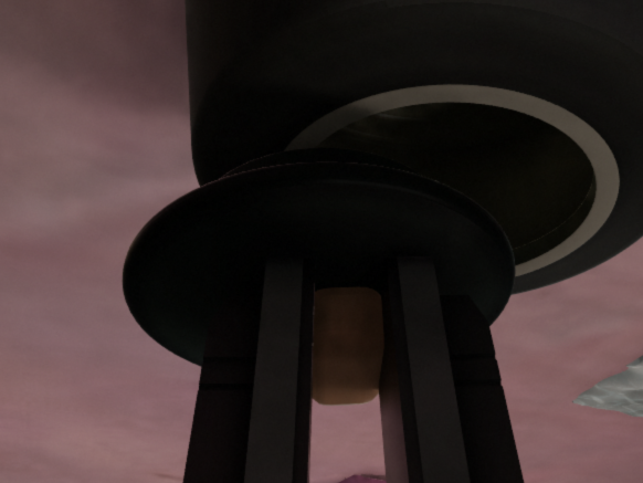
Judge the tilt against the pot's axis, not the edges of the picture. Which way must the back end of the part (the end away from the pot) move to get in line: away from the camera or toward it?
Away from the camera

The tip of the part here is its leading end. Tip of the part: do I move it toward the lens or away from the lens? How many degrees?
Toward the lens, 3°

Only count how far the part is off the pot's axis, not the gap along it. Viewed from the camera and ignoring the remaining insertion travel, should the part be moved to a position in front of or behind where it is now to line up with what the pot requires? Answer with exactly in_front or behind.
in_front

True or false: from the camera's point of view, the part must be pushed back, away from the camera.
False

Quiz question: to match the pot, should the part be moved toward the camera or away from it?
Toward it

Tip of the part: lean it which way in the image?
Right

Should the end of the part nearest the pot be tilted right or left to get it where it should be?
right

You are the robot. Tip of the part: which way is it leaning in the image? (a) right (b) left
b

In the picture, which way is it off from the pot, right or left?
left

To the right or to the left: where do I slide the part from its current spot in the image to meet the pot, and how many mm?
To the right, 20.1 mm

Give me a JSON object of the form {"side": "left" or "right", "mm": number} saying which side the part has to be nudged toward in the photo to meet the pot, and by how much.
{"side": "right", "mm": 20.1}
